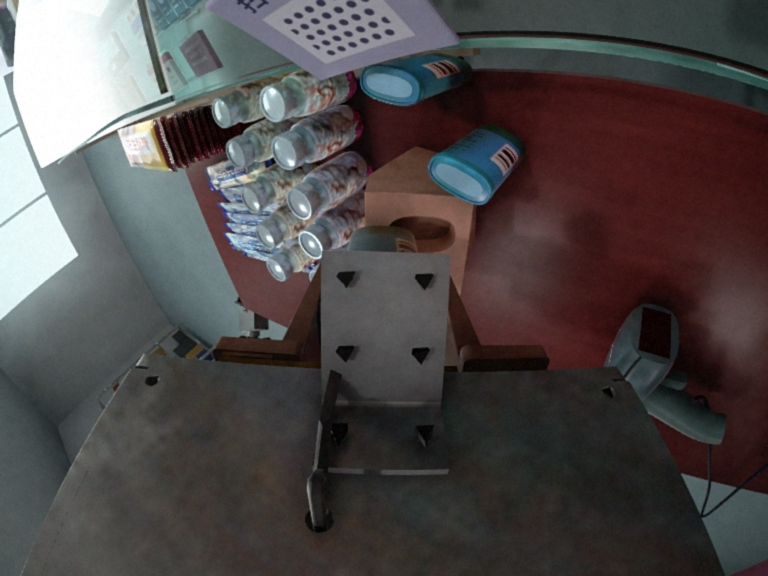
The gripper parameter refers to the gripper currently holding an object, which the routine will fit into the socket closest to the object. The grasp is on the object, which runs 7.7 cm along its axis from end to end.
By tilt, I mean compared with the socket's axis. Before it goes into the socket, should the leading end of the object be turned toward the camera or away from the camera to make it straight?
toward
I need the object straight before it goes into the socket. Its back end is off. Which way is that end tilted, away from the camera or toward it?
Toward the camera.
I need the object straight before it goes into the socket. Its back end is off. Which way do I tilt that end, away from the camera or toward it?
Away from the camera.
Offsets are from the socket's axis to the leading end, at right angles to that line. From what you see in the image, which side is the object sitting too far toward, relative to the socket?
The left
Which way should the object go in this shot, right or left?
It should go right.
